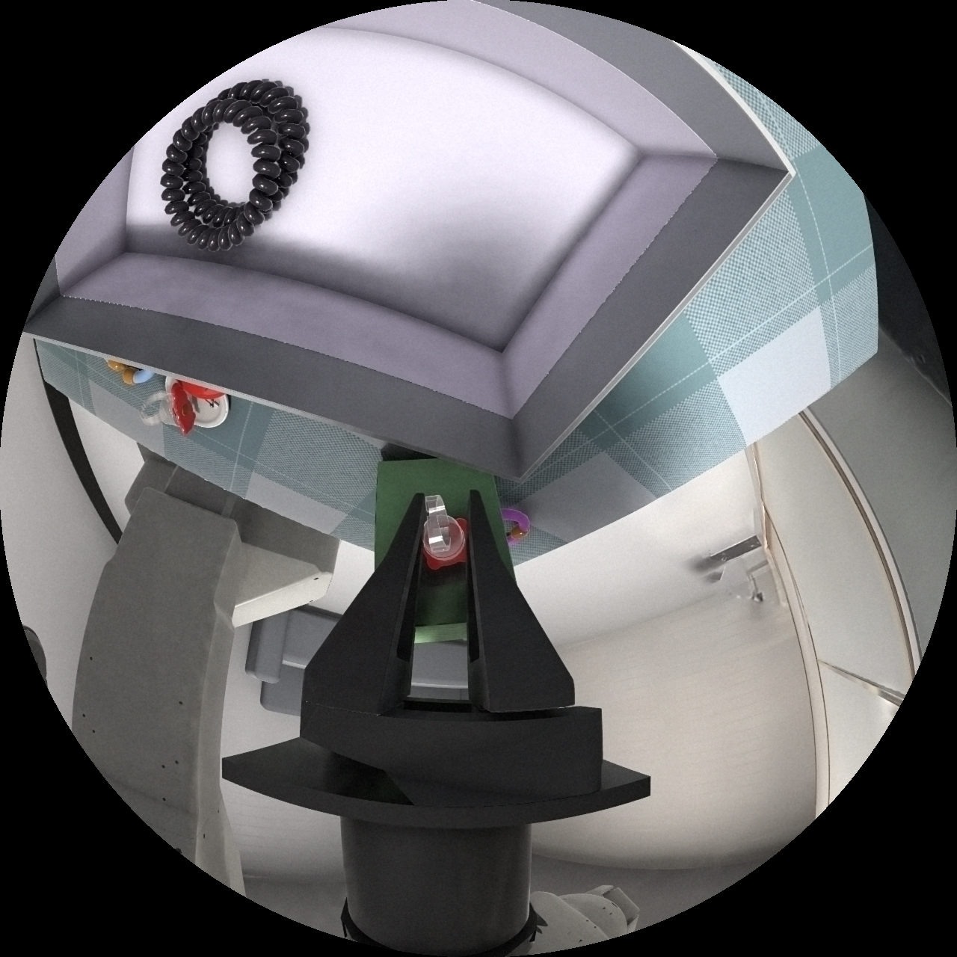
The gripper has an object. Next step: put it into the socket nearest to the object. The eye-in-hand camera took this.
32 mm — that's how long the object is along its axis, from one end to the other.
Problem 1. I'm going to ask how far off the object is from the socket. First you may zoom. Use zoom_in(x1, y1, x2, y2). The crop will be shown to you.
zoom_in(350, 450, 520, 620)
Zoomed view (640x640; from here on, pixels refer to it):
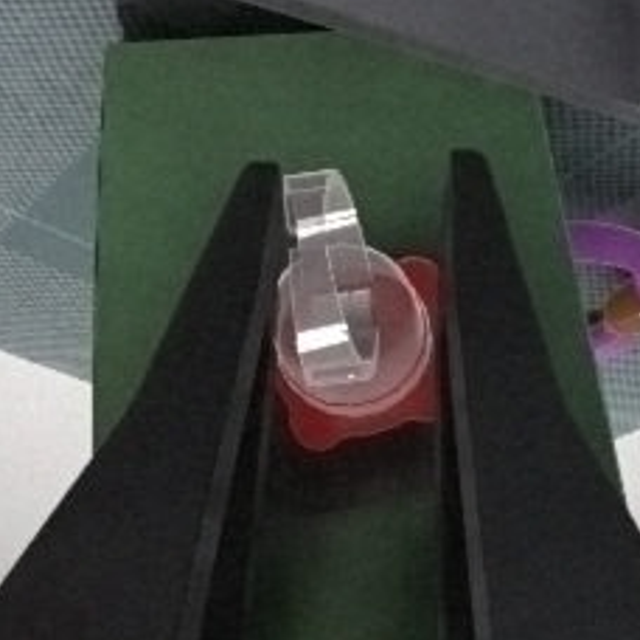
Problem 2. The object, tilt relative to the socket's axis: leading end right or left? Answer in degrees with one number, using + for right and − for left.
+9
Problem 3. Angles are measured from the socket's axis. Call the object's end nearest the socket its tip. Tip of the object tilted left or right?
Right
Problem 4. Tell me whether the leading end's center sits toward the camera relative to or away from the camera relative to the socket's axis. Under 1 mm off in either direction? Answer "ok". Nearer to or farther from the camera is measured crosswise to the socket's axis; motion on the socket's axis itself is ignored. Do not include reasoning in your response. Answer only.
ok
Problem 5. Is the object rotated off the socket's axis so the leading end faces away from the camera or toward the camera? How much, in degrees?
Away, 9°
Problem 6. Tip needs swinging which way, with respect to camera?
Toward the camera.
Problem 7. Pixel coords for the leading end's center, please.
x=360, y=351
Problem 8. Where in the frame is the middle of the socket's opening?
x=364, y=370
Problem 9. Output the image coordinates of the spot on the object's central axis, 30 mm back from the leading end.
x=312, y=244
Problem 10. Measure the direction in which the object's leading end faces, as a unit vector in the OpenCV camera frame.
[0.06, 0.49, 0.87]
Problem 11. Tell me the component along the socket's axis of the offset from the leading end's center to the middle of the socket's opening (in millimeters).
4 mm
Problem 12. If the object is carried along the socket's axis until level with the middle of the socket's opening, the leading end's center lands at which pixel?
x=360, y=368
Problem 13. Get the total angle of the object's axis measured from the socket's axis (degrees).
12°
